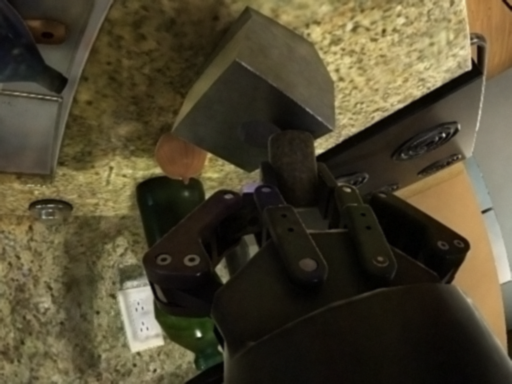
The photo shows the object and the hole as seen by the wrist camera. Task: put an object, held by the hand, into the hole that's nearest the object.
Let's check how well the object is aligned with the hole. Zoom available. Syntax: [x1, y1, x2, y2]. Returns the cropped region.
[170, 0, 380, 210]
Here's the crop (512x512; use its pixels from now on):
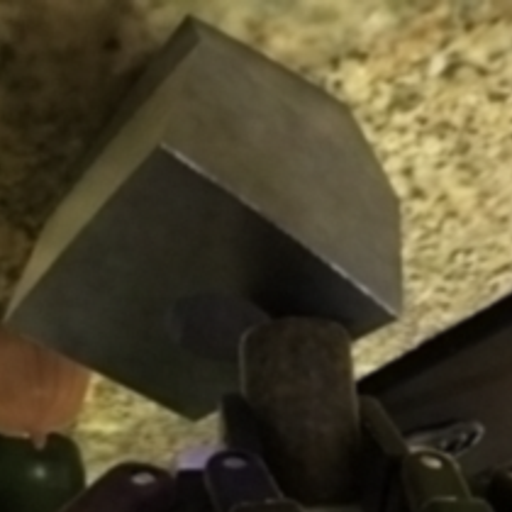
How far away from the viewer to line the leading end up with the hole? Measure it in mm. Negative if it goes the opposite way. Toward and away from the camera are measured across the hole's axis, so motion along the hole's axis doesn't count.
+10
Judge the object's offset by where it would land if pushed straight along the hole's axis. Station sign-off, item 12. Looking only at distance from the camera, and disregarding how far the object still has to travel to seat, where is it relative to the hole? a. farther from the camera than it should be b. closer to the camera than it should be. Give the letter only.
b
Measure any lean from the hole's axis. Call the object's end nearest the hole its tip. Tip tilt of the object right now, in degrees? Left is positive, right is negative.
+12°
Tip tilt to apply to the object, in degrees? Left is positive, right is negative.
-12°
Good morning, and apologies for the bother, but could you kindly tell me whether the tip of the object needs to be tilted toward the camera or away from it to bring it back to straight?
Away
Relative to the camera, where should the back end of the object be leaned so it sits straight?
Toward the camera
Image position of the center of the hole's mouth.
(220, 329)
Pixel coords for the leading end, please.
(293, 331)
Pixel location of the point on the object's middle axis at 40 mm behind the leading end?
(303, 480)
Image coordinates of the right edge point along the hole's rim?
(277, 339)
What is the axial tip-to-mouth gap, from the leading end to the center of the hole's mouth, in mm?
4 mm
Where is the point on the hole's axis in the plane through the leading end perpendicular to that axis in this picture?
(217, 341)
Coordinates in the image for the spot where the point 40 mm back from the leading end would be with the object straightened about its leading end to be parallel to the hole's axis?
(276, 466)
